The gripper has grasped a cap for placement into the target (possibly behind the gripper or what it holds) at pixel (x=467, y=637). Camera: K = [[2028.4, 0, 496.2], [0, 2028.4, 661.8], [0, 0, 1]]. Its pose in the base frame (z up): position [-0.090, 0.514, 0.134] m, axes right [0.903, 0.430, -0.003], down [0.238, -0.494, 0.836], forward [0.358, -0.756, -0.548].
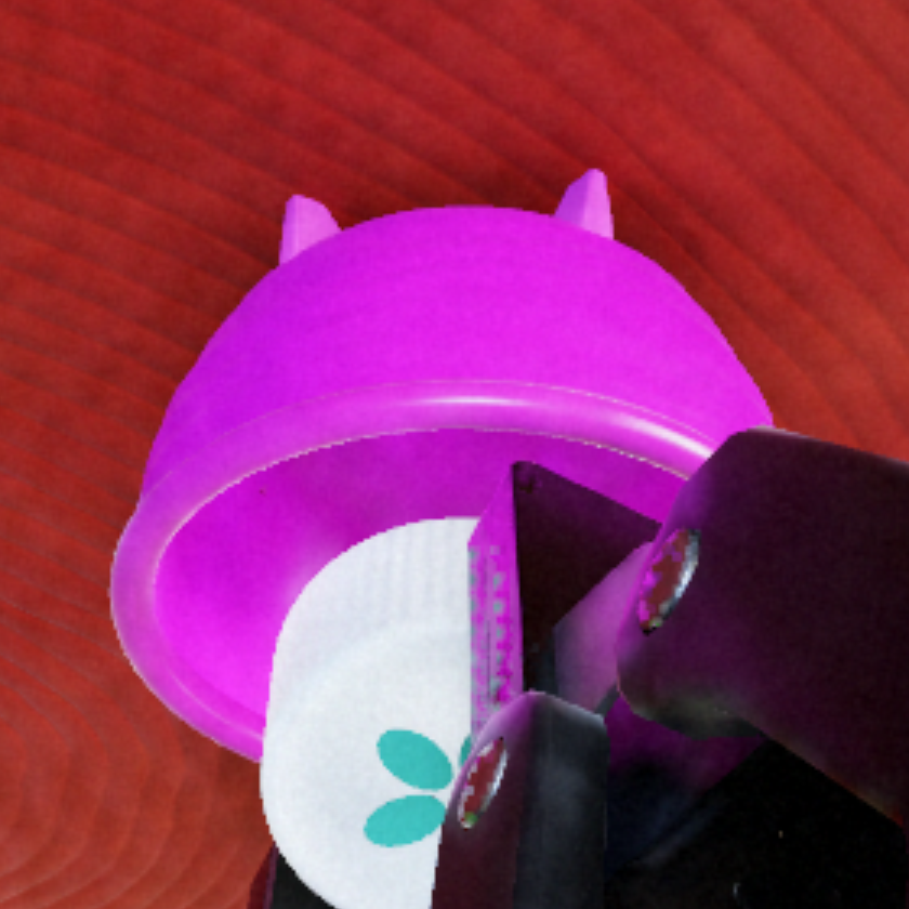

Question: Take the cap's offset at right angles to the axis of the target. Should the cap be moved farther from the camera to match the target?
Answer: Yes
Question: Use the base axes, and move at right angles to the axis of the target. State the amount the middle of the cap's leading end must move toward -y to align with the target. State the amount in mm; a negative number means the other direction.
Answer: +5.5
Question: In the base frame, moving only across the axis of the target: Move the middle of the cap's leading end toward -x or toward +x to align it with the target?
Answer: +x
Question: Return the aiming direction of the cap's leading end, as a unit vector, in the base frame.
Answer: [0.16, -0.38, -0.91]
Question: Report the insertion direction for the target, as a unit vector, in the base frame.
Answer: [0.00, 0.00, -1.00]
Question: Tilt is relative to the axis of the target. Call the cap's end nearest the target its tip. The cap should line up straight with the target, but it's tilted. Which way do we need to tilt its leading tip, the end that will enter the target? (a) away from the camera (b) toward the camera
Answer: b
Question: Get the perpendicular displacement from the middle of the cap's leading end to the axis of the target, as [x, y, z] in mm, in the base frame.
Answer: [3.0, -5.5, 0.0]
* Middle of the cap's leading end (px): (461, 676)
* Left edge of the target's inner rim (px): (147, 633)
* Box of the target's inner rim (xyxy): [144, 435, 788, 793]
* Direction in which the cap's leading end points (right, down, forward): [-0.02, -0.54, 0.84]
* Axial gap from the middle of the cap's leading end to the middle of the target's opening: 8.0 mm
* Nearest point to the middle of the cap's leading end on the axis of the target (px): (466, 718)
